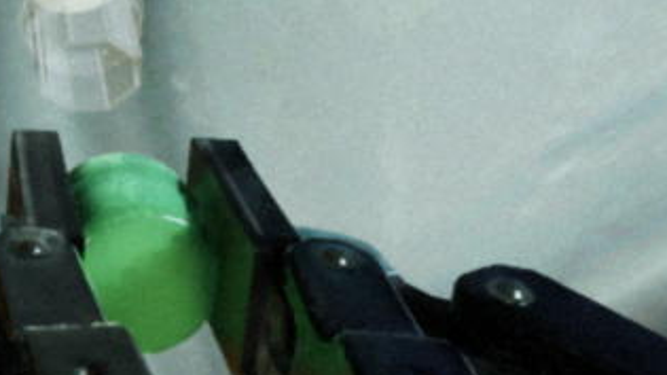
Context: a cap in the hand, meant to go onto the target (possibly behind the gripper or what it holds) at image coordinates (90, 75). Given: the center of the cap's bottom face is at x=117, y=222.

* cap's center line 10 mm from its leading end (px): x=129, y=253
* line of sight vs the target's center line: 44.7 deg
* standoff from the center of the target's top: 34.3 mm
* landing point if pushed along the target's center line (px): x=93, y=76
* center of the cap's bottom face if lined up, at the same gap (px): x=114, y=221

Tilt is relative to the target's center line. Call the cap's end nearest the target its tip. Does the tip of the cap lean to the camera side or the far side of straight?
It leans to the far side, by 23.8°.

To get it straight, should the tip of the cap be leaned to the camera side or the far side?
Lean it 23.8° to the camera side.

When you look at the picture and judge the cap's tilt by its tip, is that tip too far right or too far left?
The tip is too far left.

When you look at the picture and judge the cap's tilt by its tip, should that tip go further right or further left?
The tip should go further right.

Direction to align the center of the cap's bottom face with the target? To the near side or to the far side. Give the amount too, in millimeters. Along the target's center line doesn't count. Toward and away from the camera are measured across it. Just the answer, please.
0.2 mm to the near side

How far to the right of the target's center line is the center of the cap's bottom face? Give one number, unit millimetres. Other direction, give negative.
0.5
